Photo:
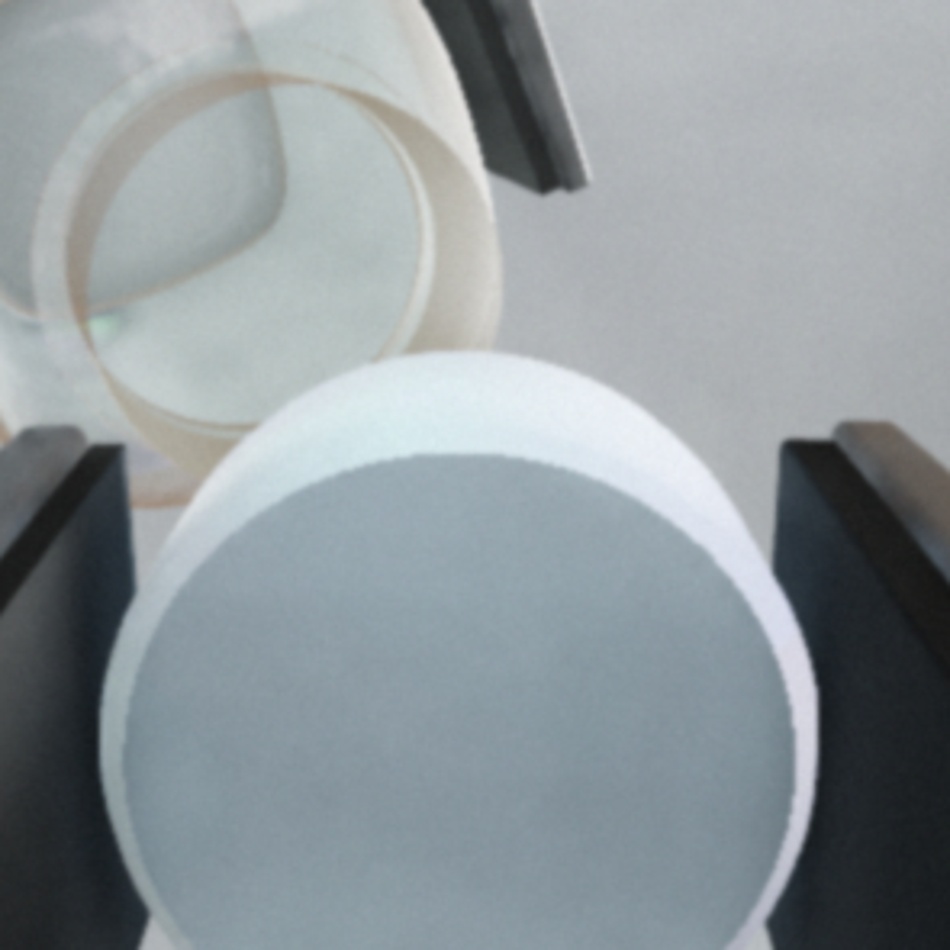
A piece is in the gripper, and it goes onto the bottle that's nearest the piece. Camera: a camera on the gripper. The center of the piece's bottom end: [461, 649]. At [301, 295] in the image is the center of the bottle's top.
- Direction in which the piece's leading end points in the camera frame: [0.05, -0.35, 0.94]
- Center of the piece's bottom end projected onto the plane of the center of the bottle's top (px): [339, 496]

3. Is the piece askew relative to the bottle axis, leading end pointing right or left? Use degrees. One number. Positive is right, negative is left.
+18

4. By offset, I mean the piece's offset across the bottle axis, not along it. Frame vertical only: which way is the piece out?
Toward the bottom

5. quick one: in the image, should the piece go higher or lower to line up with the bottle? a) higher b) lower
a
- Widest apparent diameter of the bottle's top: 423 px
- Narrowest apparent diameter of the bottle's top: 401 px
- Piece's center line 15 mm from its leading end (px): [459, 744]
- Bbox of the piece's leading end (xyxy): [164, 351, 759, 912]

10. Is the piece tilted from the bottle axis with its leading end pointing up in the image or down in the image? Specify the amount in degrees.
4 deg down
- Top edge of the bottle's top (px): [298, 81]
